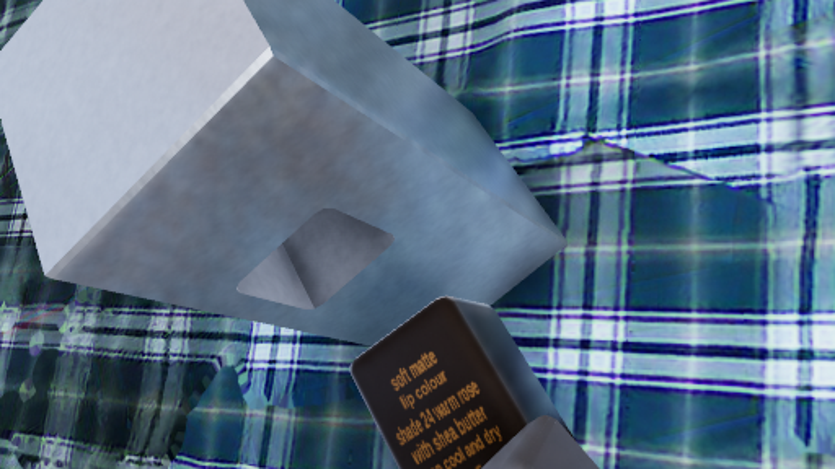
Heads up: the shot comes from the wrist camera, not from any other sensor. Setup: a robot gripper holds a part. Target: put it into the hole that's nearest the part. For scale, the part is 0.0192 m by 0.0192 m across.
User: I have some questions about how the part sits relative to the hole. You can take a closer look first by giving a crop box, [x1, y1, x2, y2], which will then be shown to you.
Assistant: [120, 29, 560, 469]
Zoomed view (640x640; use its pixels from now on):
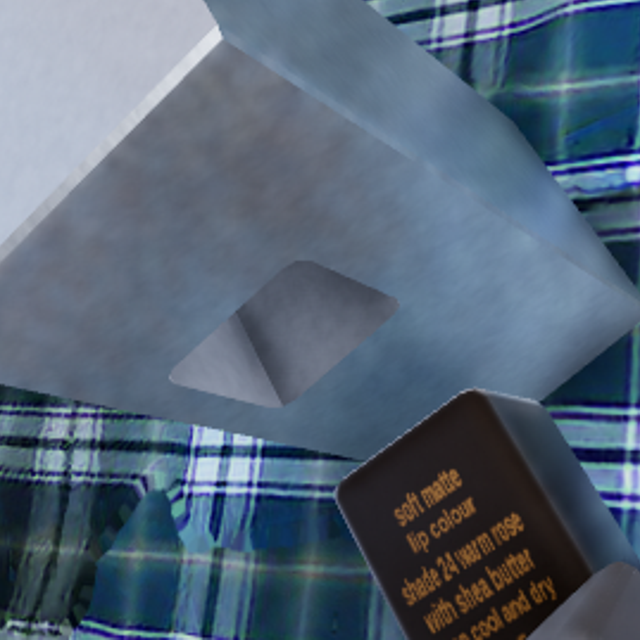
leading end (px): [436, 438]
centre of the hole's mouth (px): [289, 340]
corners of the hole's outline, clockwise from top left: [160, 380], [297, 254], [407, 303], [282, 410]
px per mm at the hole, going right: 9.4
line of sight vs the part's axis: 74 degrees
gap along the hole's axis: 16.4 mm
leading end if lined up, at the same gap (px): [353, 464]
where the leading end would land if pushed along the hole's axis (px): [369, 320]
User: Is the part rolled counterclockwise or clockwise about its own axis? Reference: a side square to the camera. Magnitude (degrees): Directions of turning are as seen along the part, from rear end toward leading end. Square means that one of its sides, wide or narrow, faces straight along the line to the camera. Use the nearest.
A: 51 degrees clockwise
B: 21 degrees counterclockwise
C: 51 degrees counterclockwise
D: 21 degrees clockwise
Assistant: B
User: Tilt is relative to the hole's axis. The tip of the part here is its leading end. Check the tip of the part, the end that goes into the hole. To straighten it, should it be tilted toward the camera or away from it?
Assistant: Away from it
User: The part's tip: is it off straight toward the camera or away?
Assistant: Toward, by 7°.
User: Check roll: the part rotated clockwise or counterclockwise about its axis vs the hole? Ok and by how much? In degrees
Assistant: 1 degree clockwise
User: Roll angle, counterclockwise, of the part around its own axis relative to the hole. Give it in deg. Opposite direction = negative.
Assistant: -1
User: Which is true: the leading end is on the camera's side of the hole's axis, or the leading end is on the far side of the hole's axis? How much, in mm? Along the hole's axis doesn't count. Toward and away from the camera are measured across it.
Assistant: 4.3 mm to the far side
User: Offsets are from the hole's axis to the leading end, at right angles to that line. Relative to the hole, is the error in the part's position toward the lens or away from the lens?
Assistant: Away from the lens
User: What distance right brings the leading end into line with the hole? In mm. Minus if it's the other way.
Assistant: -8.6
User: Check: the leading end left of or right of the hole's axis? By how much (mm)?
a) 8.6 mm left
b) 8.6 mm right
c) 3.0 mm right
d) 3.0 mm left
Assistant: b
